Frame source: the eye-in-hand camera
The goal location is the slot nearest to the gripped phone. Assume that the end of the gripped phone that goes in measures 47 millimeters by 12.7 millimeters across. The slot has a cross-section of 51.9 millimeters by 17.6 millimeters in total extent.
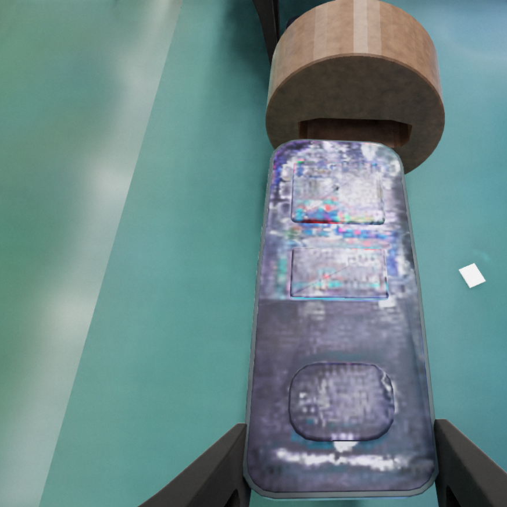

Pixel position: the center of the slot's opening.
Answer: [354, 133]

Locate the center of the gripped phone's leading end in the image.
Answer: [336, 148]

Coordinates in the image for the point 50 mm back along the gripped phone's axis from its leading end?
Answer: [337, 261]

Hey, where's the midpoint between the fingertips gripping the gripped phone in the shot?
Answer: [342, 440]

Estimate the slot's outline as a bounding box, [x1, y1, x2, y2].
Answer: [298, 117, 411, 147]

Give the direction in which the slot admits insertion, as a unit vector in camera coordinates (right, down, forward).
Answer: [0.01, -0.91, 0.42]

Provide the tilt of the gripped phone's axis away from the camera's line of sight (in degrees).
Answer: 42.2 degrees

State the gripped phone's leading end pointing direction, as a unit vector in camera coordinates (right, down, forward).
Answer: [-0.02, -0.86, 0.51]

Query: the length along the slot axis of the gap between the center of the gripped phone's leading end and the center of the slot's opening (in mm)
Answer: 34.2 mm

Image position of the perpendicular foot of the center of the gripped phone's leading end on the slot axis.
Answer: [354, 194]

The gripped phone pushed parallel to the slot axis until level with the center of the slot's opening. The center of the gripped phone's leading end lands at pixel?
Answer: [337, 82]

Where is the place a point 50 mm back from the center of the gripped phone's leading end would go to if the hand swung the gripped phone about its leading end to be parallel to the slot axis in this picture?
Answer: [333, 269]

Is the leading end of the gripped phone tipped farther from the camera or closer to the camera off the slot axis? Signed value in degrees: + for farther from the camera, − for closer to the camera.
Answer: 5.9

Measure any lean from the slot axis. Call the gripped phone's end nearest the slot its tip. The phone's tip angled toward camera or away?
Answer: away

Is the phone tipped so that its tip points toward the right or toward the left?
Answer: Its tip points toward the left.

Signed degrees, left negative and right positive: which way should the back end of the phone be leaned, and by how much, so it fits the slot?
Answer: -1.6°

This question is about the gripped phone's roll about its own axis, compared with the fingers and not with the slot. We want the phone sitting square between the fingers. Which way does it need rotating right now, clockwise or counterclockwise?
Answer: It needs rotating counterclockwise, by 5.2°.

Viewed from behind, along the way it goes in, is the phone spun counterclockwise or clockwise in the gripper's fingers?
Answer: clockwise

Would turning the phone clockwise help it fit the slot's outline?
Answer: No.

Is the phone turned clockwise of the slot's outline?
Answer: Yes.

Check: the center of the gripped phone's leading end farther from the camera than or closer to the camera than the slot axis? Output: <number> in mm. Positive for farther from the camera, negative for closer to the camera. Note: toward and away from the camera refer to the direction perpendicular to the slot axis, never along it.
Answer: -28.0

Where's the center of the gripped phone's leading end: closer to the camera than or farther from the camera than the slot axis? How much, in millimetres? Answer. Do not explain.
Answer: Closer, 28.0 mm
